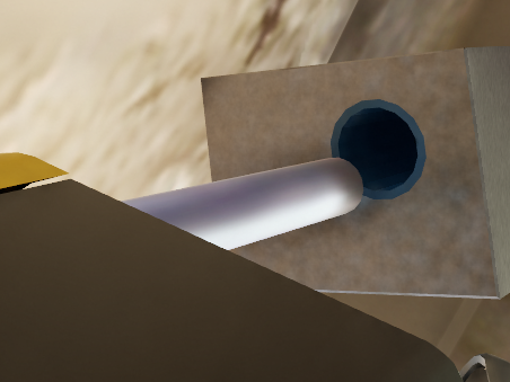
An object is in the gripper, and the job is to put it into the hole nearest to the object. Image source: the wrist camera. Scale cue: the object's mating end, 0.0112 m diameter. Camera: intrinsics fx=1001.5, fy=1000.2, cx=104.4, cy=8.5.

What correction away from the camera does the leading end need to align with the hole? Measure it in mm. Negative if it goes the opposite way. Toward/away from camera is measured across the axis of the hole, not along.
-9.7

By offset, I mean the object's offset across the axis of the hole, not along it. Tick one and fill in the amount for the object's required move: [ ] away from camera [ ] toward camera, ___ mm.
Toward camera, 9.7 mm

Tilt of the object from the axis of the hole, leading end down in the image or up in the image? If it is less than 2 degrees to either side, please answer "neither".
neither

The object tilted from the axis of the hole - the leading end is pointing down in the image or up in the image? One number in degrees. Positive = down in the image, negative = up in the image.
0

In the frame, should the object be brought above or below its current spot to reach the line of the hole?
Above

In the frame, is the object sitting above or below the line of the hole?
Below

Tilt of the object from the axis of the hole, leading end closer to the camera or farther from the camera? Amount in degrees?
0 degrees
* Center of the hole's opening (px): [376, 149]
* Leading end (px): [336, 185]
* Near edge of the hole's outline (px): [415, 138]
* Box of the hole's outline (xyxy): [338, 107, 417, 190]
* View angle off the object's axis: 27 degrees
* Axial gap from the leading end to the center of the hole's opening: 1.7 mm
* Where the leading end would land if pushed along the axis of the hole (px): [340, 184]
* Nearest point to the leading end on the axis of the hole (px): [373, 150]
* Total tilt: 1 degree
